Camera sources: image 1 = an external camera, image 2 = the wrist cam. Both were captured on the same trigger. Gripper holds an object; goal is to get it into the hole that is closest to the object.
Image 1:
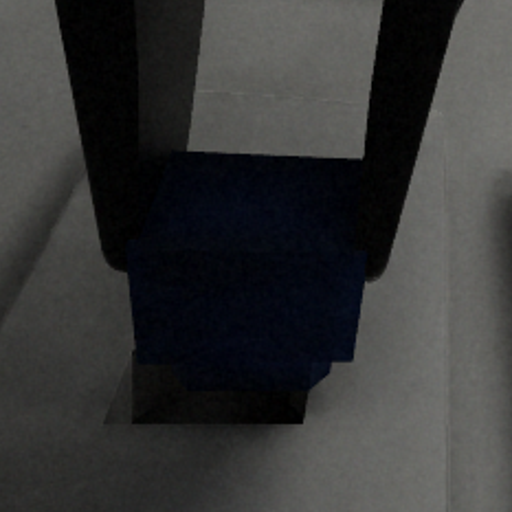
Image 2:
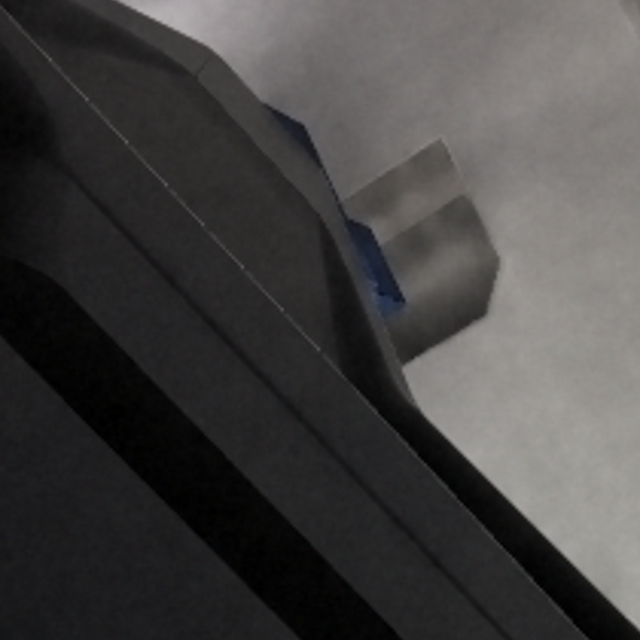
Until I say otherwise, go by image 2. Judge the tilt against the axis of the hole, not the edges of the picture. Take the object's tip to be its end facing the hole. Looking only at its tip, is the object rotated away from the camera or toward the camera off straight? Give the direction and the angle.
Toward the camera, 4°
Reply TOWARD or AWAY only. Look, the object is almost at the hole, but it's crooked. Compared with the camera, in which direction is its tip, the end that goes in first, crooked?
TOWARD
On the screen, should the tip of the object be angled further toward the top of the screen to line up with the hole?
Yes
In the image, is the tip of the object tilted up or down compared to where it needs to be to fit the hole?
down
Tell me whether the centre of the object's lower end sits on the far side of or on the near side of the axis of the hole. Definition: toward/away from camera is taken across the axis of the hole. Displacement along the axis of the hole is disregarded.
far side
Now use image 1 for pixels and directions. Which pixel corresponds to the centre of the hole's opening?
[218, 376]
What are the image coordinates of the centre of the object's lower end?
[255, 357]
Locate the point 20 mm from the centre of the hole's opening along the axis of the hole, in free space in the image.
[222, 244]
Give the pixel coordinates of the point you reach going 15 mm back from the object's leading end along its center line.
[257, 272]
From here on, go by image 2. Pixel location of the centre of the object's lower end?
[277, 319]
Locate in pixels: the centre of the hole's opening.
[350, 295]
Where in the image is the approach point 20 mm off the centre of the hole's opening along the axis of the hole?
[199, 256]
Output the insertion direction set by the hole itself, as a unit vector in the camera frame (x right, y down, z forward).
[0.56, 0.15, 0.82]
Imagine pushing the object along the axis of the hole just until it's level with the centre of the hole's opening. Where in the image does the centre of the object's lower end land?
[301, 324]
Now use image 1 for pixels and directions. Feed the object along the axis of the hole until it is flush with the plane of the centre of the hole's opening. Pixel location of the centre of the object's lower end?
[254, 377]
